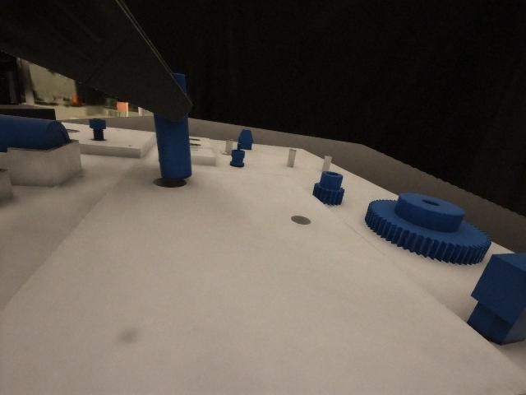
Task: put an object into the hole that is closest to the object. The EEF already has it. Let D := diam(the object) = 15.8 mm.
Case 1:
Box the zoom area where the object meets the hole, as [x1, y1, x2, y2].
[120, 110, 220, 210]
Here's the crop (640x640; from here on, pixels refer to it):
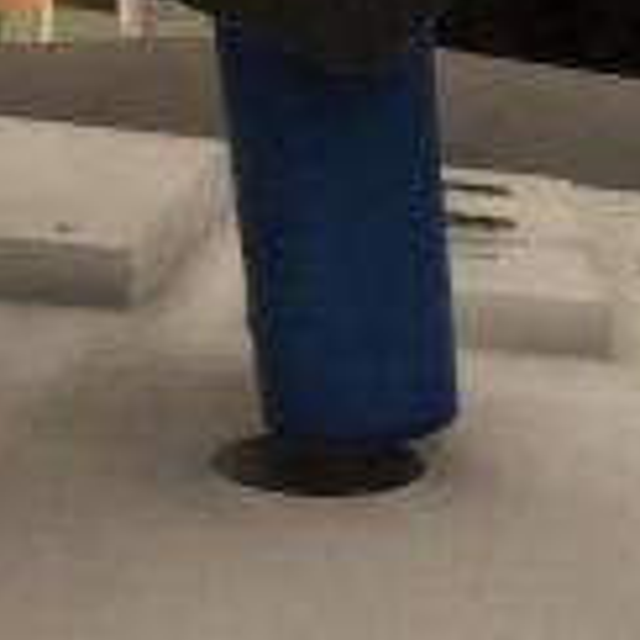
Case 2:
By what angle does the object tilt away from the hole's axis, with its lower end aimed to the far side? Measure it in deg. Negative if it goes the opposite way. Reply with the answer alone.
1
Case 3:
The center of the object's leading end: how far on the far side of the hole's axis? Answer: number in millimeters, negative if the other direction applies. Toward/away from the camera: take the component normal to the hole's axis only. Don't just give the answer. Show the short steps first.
Lower end at (363, 419), hole at (319, 461)
Gap along the axis ≈ 3.7 mm
Pushed straight in, it lands at (362, 461)
Its miss has a component of 1.7 px to the far side
Scale that way ≈ 3.72 px/mm
Offset = 1.7 / 3.72 = 0.5 mm
Final answer: 0.5
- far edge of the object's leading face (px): (362, 391)
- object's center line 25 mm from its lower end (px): (333, 112)
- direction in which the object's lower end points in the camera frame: [-0.04, 0.92, 0.40]
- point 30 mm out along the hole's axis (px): (324, 92)
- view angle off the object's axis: 72°
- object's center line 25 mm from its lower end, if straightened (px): (370, 113)
